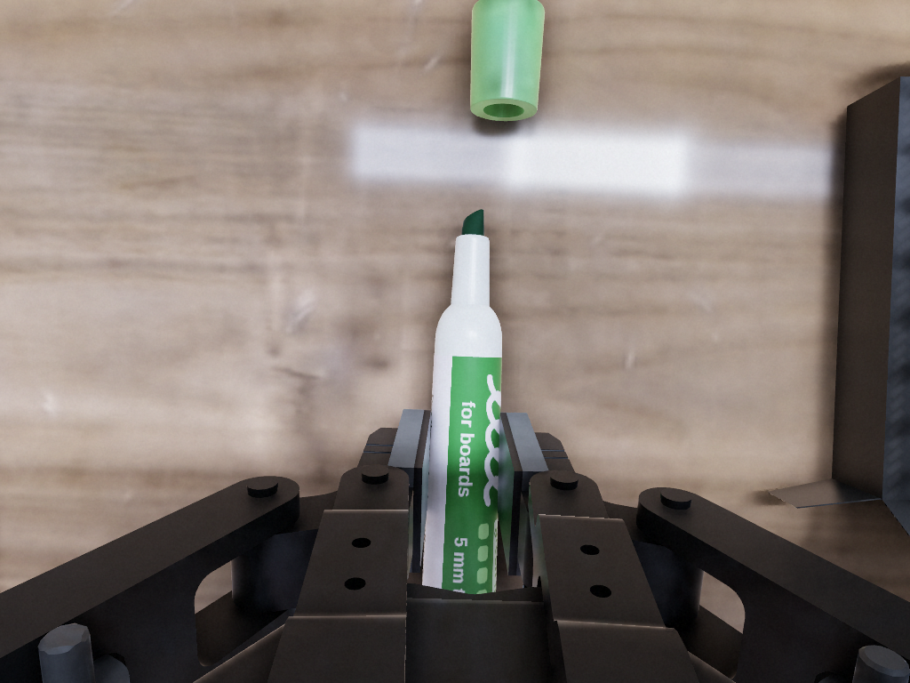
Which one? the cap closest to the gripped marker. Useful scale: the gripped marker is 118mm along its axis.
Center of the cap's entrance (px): (503, 110)
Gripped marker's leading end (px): (477, 209)
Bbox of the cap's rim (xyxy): [483, 103, 523, 117]
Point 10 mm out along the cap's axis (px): (501, 153)
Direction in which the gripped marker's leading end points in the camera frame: [0.04, -1.00, 0.01]
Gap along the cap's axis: 22.8 mm
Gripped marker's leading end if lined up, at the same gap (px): (499, 208)
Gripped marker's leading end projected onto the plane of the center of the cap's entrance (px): (481, 113)
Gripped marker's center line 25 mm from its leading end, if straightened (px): (472, 314)
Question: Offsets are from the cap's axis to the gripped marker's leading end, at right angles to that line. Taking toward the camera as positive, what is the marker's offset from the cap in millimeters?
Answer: -2.6 mm
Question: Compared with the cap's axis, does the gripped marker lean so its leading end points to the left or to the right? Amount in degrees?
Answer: 0°
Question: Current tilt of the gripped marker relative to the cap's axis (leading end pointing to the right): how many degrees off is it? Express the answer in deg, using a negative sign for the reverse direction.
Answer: 0
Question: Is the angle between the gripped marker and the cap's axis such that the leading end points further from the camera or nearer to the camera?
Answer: Further
